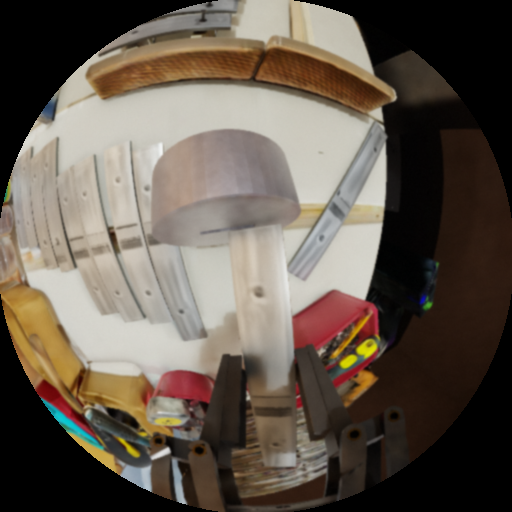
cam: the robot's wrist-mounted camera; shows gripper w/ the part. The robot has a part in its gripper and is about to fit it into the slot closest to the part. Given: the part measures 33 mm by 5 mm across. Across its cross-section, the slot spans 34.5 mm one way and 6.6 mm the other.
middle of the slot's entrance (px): (227, 229)
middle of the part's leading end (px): (254, 228)
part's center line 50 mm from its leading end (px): (263, 311)
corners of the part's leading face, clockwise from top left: (227, 232), (281, 223), (281, 225), (230, 233)
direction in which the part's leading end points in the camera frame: [-0.11, -0.99, 0.07]
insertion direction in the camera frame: [-0.18, -0.98, 0.10]
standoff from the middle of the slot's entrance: 2.9 mm
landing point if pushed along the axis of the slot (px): (253, 224)
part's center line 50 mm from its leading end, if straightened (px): (269, 311)
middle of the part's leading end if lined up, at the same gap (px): (228, 233)
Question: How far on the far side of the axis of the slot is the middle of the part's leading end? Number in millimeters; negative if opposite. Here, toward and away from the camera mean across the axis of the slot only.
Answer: -1.4
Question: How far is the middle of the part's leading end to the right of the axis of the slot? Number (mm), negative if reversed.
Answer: 16.2
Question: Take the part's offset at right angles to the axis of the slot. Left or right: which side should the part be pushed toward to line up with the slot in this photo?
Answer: left
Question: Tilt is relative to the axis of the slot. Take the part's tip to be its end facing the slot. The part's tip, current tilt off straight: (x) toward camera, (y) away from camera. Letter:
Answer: x
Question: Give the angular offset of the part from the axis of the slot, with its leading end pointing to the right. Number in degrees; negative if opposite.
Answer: 4
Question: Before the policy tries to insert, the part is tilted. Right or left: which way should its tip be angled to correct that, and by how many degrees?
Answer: Left, 4 degrees
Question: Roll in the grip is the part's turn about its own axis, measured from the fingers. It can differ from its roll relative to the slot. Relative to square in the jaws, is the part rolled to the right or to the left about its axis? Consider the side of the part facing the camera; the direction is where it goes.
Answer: left
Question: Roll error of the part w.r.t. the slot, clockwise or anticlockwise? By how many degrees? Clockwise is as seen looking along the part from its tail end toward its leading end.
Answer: anticlockwise, 22°
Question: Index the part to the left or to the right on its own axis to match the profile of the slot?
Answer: right
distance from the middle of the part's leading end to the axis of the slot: 16.2 mm
